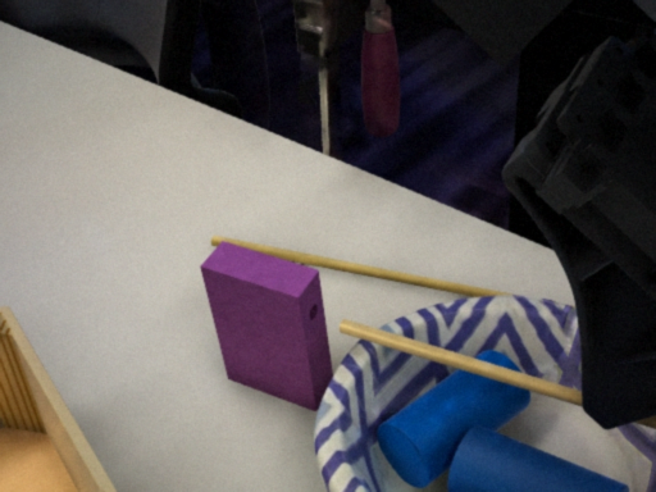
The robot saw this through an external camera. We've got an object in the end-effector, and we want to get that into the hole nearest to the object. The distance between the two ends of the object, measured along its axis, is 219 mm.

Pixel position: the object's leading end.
(341, 325)

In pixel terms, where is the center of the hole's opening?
(313, 312)

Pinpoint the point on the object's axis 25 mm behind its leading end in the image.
(399, 343)

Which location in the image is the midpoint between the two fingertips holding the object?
(596, 411)

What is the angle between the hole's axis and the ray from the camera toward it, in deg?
66

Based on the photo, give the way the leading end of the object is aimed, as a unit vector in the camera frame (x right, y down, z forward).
[-0.89, -0.24, 0.40]

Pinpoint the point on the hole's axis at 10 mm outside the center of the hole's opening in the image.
(335, 319)

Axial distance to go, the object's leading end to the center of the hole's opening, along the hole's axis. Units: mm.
16 mm

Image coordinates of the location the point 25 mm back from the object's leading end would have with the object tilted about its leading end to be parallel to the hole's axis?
(398, 344)

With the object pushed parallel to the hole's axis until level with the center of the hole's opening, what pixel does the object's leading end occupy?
(307, 314)

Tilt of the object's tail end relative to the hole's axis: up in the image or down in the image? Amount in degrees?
1° up

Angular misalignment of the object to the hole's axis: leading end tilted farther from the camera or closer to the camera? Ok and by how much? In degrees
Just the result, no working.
1° closer

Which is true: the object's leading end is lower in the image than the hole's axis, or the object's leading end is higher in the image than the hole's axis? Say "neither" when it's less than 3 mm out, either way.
neither

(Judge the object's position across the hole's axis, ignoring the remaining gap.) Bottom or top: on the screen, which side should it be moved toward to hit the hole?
top

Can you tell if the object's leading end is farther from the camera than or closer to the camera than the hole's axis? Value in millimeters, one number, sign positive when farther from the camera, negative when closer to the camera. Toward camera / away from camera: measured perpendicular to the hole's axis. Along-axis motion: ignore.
-5

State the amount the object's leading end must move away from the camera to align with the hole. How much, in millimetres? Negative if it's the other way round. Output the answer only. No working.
+5

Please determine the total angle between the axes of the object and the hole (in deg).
1
